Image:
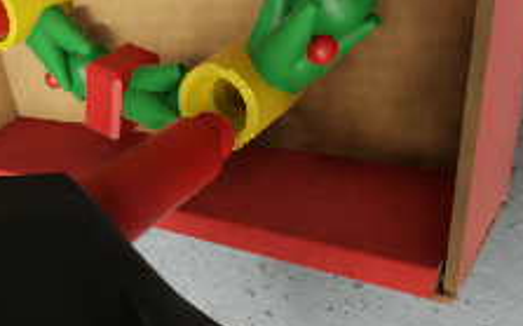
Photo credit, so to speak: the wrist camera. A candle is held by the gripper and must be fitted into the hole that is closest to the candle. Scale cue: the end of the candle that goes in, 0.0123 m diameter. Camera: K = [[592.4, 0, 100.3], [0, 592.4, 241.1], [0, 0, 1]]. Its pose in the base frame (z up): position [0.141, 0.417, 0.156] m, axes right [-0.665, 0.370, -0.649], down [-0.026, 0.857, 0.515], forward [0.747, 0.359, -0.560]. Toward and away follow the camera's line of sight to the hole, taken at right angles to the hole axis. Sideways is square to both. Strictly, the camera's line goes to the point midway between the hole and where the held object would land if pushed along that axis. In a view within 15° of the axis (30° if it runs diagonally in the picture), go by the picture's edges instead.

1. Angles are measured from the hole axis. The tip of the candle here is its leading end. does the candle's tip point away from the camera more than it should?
yes
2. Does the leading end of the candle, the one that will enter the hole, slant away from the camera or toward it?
away
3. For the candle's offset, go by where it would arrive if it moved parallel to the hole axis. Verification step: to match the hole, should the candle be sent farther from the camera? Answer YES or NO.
YES
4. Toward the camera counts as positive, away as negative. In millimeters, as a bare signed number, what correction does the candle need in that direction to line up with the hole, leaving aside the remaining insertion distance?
-8
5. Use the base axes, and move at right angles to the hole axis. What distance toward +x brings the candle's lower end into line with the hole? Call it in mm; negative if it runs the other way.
9
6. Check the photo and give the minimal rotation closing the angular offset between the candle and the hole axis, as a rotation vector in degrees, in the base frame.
[-2, 3, 0]
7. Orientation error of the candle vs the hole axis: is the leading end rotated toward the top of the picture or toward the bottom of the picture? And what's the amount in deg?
1 deg down
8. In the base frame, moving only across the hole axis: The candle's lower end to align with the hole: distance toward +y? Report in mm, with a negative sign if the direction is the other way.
-2
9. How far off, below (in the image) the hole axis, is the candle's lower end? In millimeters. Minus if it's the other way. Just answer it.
5
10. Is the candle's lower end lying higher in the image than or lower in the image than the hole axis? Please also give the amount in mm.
5 mm lower
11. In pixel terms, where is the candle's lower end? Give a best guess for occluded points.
(214, 133)
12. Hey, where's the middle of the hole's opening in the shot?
(215, 109)
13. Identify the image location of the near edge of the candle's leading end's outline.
(232, 121)
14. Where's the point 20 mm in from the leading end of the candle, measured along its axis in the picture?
(167, 167)
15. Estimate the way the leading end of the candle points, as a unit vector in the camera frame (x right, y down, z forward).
[0.63, -0.48, 0.61]
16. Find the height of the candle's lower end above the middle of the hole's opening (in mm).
15
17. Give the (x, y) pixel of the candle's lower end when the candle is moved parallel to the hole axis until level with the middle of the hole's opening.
(246, 109)
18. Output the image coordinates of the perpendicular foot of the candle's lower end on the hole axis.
(183, 132)
